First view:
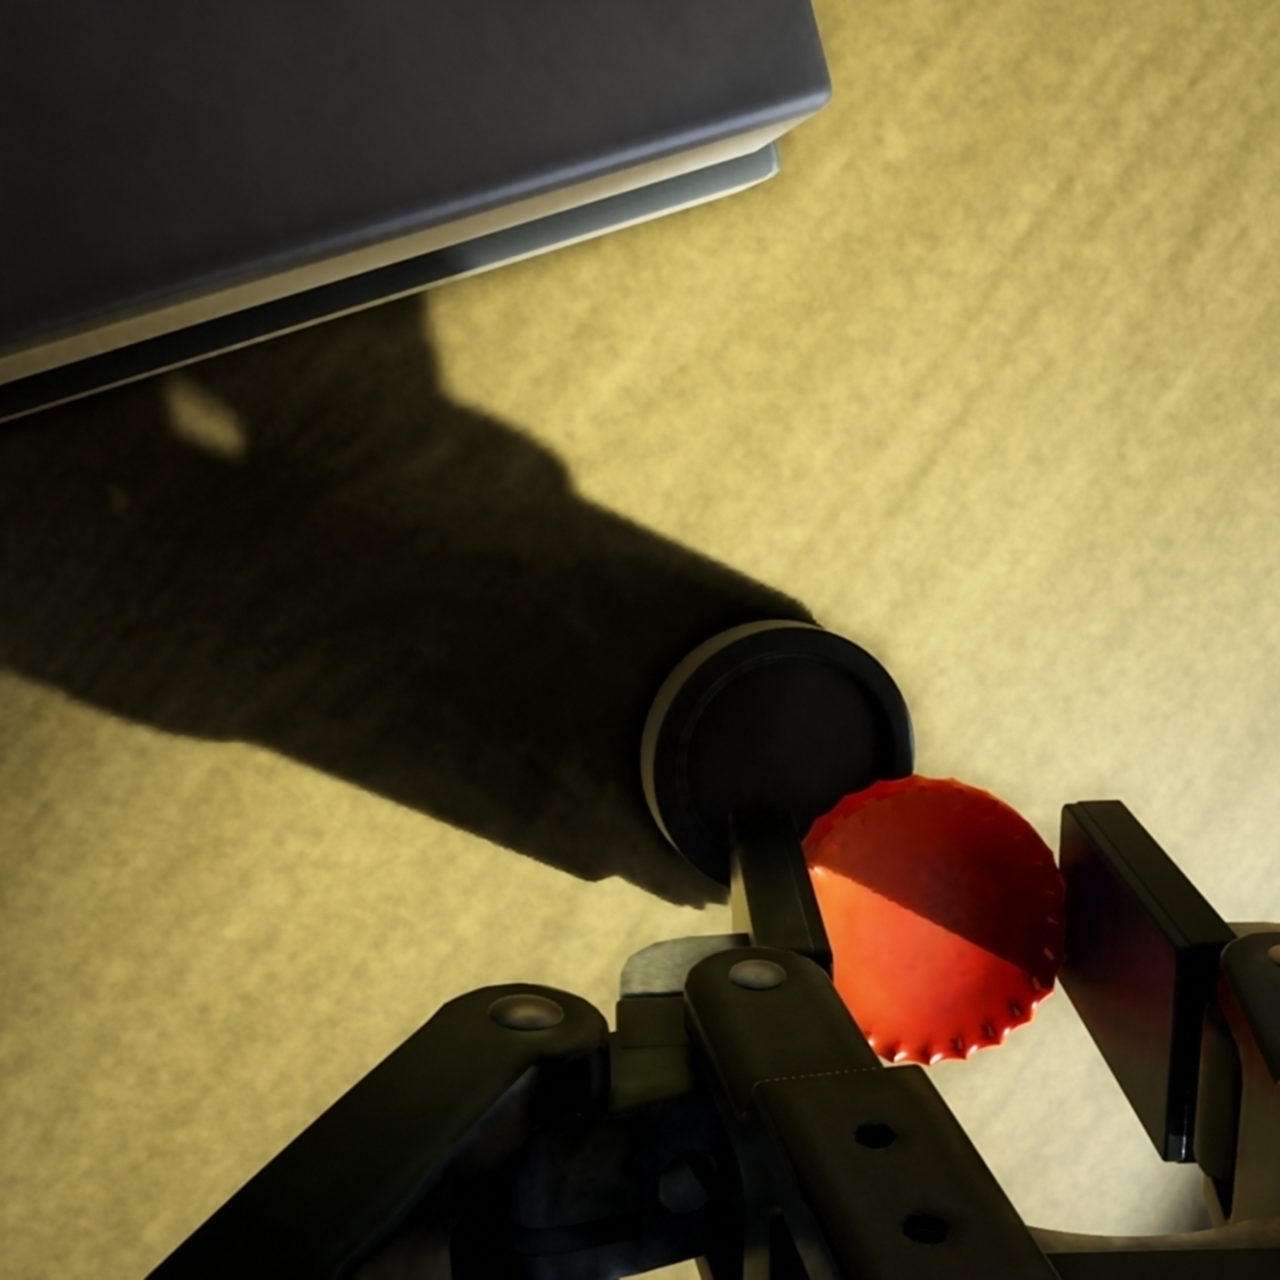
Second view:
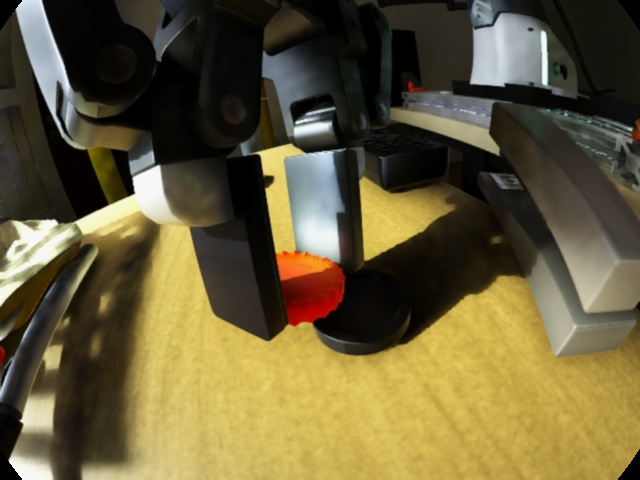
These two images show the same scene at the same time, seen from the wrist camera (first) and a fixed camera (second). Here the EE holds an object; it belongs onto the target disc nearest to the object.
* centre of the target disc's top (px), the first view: [788, 764]
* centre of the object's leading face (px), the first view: [916, 910]
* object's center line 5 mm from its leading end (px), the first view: [925, 924]
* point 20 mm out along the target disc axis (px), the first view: [854, 810]
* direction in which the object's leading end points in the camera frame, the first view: [-0.02, -0.13, 0.99]
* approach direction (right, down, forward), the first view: [-0.25, -0.15, 0.96]
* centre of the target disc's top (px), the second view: [359, 301]
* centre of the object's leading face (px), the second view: [288, 292]
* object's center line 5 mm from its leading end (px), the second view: [287, 277]
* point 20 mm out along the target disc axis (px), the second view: [353, 248]
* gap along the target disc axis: 8.5 mm
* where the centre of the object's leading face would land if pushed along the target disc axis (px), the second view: [295, 311]
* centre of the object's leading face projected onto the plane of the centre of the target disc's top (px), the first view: [886, 887]
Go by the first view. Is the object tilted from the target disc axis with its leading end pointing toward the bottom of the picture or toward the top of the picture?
down
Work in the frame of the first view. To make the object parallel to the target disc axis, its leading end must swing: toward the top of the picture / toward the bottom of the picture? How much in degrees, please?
2° up
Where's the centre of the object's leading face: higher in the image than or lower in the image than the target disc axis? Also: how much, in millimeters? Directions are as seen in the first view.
15.8 mm lower
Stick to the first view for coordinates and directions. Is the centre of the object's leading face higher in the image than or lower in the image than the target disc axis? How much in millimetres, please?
15.8 mm lower
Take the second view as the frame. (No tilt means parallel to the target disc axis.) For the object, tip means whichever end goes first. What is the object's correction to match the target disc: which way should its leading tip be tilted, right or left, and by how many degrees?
Right, 10 degrees
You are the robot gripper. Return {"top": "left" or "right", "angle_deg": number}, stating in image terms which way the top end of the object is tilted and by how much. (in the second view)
{"top": "right", "angle_deg": 10}
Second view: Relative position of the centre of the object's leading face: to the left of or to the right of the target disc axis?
left
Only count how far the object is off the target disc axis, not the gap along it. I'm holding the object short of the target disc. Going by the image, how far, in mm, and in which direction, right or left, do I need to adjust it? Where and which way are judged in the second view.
20.2 mm, right
